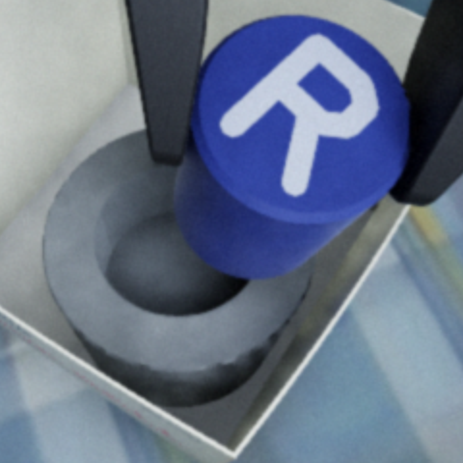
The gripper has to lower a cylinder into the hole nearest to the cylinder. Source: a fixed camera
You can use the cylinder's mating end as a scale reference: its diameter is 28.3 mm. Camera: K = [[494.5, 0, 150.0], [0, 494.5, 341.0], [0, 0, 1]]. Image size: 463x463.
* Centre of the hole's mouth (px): x=177, y=237
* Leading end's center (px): x=250, y=205
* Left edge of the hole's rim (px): x=94, y=228
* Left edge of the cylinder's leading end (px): x=172, y=193
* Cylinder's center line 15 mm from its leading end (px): x=274, y=165
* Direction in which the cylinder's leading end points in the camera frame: [-0.04, 0.13, 0.99]
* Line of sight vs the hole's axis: 28°
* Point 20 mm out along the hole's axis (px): x=176, y=173
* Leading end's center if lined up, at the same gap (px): x=177, y=222
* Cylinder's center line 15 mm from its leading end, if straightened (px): x=264, y=151
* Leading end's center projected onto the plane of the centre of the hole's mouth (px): x=246, y=221

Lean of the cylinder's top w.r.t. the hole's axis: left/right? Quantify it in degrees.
Right, 7°

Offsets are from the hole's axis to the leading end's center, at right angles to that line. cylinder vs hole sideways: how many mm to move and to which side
12.7 mm, left

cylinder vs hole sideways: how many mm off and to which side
12.7 mm, right

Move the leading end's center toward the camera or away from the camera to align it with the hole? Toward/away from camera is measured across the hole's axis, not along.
Toward

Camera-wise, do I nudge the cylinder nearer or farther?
nearer

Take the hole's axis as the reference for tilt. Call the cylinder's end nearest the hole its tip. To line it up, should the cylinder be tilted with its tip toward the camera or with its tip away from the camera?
Tilt it 8° with its tip toward the camera.
